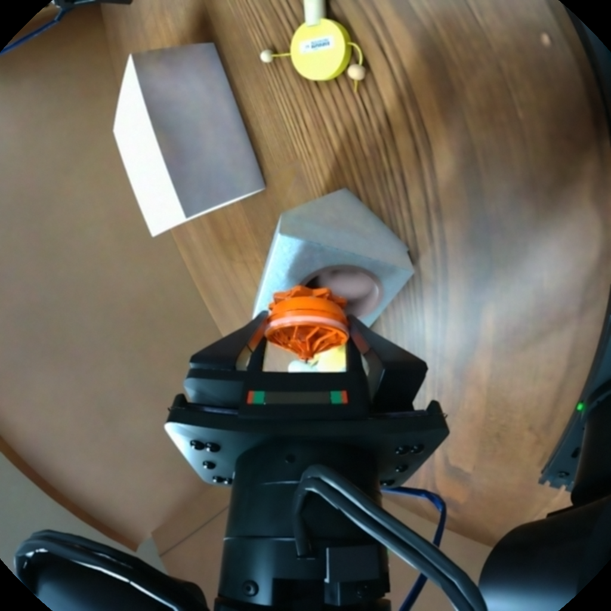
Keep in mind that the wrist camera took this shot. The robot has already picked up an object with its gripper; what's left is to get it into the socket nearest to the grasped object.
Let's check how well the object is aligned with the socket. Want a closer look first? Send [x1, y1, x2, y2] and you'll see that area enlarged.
[170, 170, 430, 430]
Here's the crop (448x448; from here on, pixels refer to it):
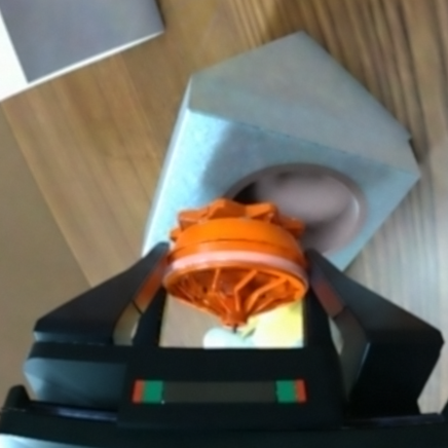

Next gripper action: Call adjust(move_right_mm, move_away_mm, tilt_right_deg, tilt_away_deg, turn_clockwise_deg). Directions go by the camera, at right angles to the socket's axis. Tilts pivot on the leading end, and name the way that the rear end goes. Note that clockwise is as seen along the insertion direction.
adjust(22.0, 12.4, 3, -14, 0)

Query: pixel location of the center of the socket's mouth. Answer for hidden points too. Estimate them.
(292, 220)

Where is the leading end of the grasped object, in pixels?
(237, 232)

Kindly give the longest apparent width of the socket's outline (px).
134 px

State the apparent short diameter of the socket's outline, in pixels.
88 px

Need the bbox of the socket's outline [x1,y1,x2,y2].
[225, 171, 358, 260]

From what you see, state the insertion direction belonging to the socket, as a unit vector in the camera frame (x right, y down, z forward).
[0.00, -0.77, 0.64]

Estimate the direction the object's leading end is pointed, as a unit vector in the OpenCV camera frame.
[0.03, -0.90, 0.44]

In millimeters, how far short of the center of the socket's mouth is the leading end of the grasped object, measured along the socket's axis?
15.0 mm

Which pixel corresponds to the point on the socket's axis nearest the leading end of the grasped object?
(295, 249)

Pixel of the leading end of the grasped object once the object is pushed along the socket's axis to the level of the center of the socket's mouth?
(237, 203)

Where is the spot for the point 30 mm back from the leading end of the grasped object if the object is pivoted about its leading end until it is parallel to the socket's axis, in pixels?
(237, 300)

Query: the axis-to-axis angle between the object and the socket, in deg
14°
